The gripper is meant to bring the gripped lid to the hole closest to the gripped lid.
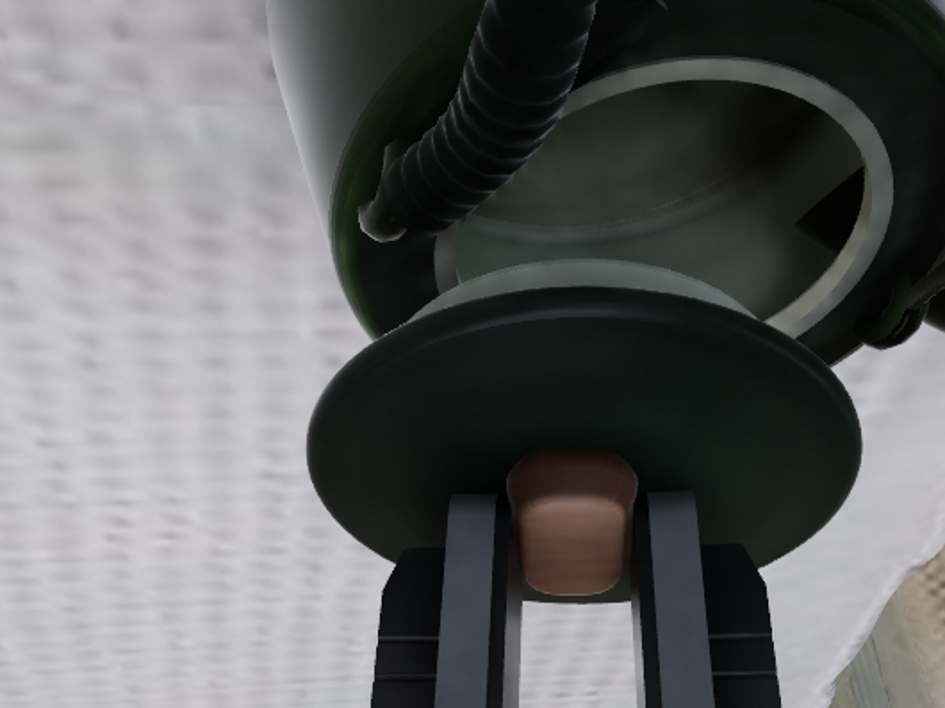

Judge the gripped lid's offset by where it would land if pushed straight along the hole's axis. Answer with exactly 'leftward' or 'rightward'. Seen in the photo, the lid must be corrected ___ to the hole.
rightward
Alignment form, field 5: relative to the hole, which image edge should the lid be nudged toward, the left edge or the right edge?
Right edge
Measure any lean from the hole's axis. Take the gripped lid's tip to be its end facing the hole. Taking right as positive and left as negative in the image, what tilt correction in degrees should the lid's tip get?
-9°
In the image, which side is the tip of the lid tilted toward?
Right
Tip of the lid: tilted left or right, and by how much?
Right by 9°
